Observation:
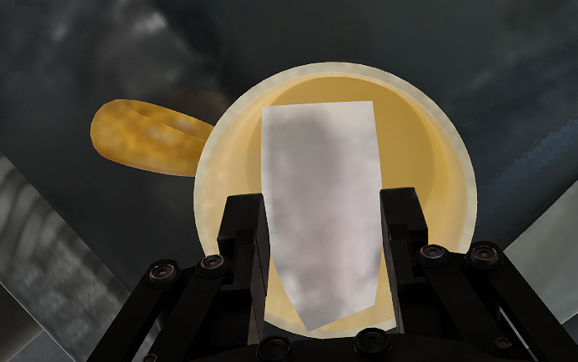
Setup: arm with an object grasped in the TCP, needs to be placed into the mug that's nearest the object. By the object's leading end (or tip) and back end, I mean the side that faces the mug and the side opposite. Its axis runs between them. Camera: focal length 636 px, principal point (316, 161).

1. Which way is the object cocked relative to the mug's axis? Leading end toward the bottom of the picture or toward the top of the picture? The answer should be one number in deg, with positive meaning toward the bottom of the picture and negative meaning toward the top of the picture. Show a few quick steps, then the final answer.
Leading end at (323, 230)
10 mm back along its center line: (322, 230)
If it were straight, that would be at (320, 242)
The difference has a component of 10.9 px toward the top of the picture
At about 4.11 px/mm, that's 10.9 / 4.11 = 2.7 mm
Its back end leans asin(2.7 / 10) = 16° that way, so its leading end points toward the bottom of the picture
=> +16
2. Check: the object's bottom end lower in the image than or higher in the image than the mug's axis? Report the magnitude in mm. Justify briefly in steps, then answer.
Leading end at (323, 230), mug at (333, 206)
Gap along the axis ≈ 46.9 mm
Pushed straight in, it lands at (330, 191)
Its miss has a component of 14.6 px toward the top of the picture
Scale that way ≈ 3.01 px/mm
Offset = 14.6 / 3.01 = 4.9 mm
=> higher, 4.9 mm
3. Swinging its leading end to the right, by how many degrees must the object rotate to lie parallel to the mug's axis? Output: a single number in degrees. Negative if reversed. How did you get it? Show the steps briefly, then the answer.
Leading end at (323, 230)
10 mm back along its center line: (322, 230)
If it were straight, that would be at (320, 242)
The difference has a component of 1.7 px to the right
At about 4.24 px/mm, that's 1.7 / 4.24 = 0.4 mm
Its back end leans asin(0.4 / 10) = 2° that way, so its leading end points to the left
=> +2
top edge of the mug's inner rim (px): (333, 70)
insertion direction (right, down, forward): [0.06, -0.16, 0.98]
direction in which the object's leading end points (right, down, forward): [0.02, 0.10, 0.99]
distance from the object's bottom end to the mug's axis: 4.9 mm
